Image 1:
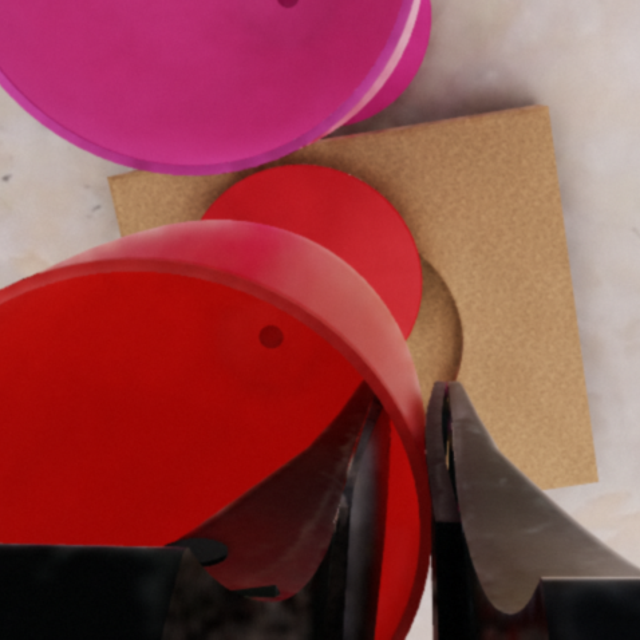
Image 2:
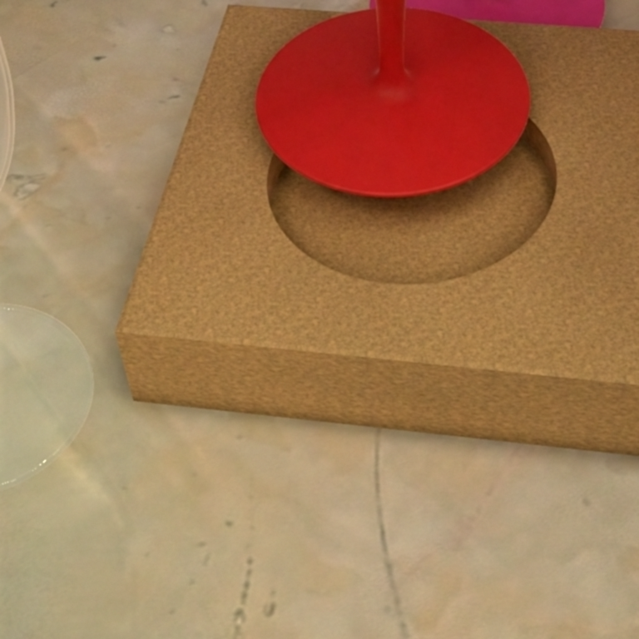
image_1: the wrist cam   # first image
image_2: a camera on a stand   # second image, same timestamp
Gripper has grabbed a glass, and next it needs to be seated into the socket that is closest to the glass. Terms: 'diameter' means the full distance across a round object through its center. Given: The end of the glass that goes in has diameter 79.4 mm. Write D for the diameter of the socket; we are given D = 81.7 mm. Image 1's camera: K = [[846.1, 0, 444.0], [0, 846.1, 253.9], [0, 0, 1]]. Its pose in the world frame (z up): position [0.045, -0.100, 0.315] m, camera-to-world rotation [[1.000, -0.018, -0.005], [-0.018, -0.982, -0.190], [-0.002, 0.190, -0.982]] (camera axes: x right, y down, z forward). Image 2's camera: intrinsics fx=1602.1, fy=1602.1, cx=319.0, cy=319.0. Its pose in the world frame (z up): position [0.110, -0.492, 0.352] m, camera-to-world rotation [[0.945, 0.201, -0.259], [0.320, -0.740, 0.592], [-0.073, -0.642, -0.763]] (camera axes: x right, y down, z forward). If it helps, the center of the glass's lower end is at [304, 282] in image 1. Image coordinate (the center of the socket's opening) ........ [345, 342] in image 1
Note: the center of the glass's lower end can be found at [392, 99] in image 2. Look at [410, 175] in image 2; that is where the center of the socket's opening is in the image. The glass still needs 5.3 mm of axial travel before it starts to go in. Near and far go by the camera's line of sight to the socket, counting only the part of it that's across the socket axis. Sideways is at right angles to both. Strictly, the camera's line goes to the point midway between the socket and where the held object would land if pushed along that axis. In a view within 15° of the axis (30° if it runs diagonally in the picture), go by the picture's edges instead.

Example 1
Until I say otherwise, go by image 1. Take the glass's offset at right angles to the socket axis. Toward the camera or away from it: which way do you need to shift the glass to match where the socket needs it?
Away
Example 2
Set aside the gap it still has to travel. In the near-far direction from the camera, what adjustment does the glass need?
Move it farther from the camera.
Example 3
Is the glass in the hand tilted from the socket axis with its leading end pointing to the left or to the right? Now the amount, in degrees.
left, 1 degree
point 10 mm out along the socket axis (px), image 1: [342, 351]
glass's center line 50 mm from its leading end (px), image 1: [279, 321]
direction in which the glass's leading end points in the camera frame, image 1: [-0.02, -0.19, 0.98]
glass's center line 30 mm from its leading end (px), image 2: [390, 19]
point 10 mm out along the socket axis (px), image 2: [409, 149]
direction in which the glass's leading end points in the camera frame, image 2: [0.05, 0.64, 0.77]
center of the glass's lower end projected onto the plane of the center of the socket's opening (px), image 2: [392, 113]
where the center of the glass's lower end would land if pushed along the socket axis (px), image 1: [307, 278]
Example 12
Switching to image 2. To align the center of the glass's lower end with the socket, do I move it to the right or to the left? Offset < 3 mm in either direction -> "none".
right
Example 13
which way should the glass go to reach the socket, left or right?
right
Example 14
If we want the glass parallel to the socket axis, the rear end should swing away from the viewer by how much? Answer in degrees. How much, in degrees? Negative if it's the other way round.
+1
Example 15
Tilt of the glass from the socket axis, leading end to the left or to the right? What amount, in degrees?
left, 1 degree
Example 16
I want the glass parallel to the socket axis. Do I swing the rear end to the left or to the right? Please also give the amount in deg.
left, 1 degree
